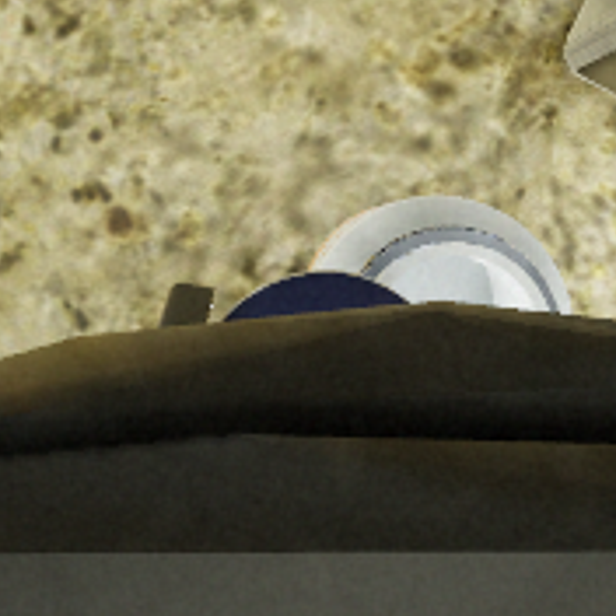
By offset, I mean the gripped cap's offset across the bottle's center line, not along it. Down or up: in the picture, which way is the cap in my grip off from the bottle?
down
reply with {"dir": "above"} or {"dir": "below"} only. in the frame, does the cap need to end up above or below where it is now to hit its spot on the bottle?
{"dir": "above"}
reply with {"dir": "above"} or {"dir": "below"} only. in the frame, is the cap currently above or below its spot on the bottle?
{"dir": "below"}
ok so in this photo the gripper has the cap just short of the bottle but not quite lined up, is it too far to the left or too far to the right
too far to the left
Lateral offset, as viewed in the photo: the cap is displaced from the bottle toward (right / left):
Left
